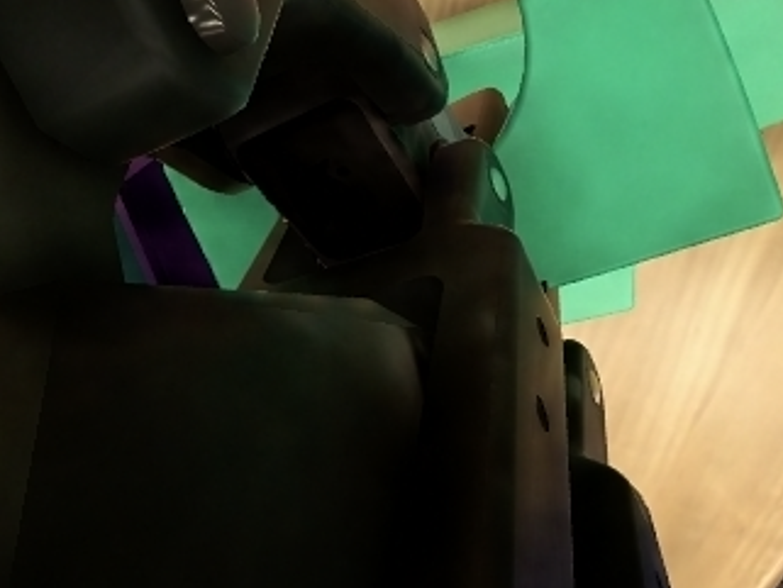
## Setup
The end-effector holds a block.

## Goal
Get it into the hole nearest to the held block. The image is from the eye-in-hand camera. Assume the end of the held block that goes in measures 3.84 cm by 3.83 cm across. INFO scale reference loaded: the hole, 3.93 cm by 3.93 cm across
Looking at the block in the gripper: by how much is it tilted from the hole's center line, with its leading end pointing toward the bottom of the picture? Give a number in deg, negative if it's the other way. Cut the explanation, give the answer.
10
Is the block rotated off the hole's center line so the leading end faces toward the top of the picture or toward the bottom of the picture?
down
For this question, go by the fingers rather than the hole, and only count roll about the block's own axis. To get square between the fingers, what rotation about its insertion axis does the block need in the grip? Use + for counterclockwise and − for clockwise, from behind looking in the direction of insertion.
10°
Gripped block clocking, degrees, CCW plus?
-10°
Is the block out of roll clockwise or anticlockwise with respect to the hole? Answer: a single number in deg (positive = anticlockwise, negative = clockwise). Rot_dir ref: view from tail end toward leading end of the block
-8
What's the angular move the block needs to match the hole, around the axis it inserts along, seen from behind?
8 degrees counterclockwise
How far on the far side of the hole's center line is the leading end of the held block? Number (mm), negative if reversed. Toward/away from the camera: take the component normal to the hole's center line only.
-7.6
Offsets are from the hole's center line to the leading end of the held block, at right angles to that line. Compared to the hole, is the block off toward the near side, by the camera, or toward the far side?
Toward the near side, 7.6 mm.
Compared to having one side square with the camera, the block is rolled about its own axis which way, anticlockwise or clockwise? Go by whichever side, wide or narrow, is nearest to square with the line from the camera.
anticlockwise
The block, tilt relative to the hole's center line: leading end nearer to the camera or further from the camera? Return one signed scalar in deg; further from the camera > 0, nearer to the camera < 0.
-1
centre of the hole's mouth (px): (206,239)
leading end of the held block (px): (248,235)
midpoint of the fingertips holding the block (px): (466,174)
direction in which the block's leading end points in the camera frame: [-0.83, 0.33, 0.45]
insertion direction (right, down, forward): [-0.86, 0.16, 0.48]
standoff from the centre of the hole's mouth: 13.7 mm
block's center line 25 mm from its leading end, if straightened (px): (379,211)
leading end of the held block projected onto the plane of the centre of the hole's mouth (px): (185,246)
